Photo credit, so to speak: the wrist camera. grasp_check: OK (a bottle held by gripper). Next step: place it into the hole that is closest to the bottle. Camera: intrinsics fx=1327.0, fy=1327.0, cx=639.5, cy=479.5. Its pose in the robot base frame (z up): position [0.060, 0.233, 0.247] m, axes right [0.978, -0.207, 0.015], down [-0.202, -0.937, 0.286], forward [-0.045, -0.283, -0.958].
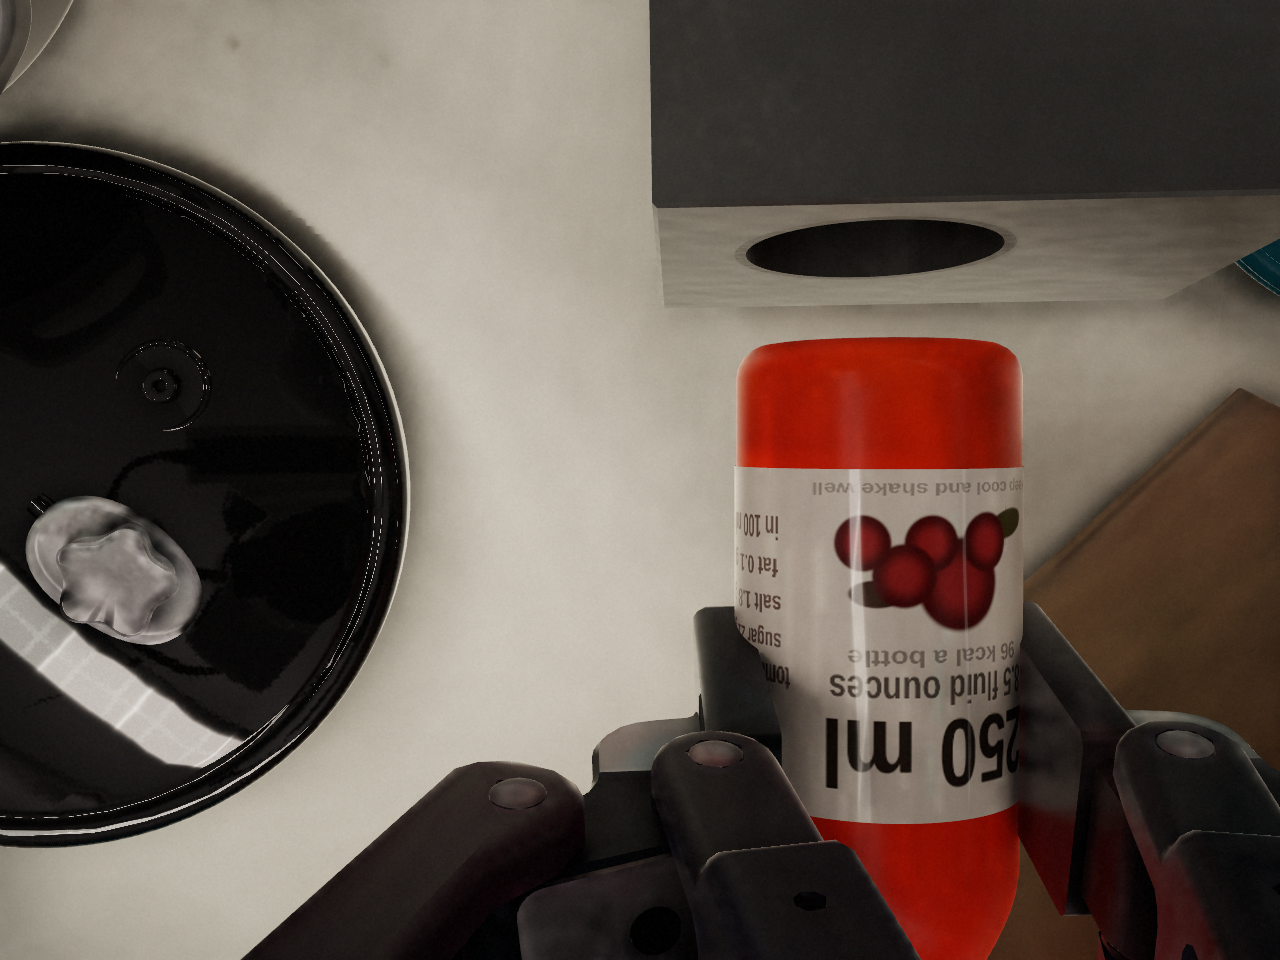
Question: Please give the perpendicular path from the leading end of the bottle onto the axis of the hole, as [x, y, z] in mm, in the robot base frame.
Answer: [2.4, -8.0, -20.6]
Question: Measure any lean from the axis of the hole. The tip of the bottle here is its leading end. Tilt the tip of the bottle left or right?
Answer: Left
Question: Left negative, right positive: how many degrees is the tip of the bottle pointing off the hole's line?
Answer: 2°
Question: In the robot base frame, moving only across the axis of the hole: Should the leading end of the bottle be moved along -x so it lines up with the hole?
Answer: No
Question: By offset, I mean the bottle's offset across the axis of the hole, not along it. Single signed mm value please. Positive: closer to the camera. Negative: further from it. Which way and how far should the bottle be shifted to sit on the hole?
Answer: -22
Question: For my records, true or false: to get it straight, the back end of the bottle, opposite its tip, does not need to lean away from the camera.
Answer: True
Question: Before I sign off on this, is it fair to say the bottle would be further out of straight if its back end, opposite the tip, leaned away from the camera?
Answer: Yes
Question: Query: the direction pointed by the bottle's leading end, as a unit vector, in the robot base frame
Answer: [0.20, 0.94, -0.26]
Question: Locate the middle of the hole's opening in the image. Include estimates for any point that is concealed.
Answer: (873, 251)
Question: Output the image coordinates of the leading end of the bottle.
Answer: (877, 344)
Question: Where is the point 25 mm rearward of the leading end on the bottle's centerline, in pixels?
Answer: (876, 552)
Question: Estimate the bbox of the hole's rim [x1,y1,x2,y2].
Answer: [745, 219, 1004, 277]
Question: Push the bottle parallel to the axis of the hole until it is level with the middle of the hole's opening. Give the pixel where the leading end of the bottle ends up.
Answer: (874, 210)
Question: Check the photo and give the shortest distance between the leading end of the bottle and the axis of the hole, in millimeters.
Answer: 22
